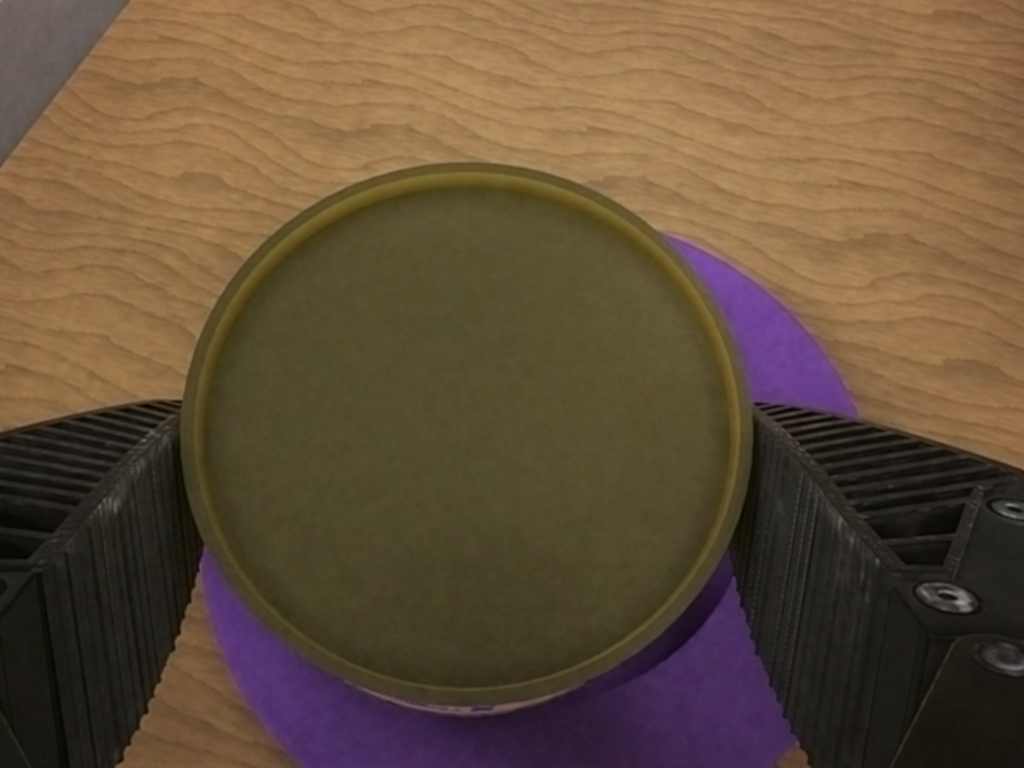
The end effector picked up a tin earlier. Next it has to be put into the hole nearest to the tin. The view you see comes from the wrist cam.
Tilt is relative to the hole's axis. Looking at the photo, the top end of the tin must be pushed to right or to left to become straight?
left
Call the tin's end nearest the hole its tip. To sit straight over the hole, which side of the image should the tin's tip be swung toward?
Right
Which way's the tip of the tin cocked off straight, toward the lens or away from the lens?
Away
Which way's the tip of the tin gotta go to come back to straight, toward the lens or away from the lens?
Toward
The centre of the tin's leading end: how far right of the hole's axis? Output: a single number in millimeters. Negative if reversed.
-11
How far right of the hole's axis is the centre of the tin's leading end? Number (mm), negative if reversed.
-11
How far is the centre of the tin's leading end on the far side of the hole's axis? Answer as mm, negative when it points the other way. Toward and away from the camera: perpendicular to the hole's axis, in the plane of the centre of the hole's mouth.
-3
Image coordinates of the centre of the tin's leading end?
(469, 483)
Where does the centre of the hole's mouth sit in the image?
(532, 481)
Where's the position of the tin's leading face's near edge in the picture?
(511, 712)
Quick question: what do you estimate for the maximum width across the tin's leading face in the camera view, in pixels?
443
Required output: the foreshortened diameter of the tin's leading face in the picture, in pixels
430
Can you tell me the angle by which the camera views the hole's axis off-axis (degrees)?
23
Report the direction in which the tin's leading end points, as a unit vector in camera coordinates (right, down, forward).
[-0.04, 0.34, 0.94]
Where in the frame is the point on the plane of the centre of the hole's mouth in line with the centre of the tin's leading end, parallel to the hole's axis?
(476, 509)
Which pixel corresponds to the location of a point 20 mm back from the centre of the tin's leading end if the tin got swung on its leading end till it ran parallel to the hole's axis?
(454, 432)
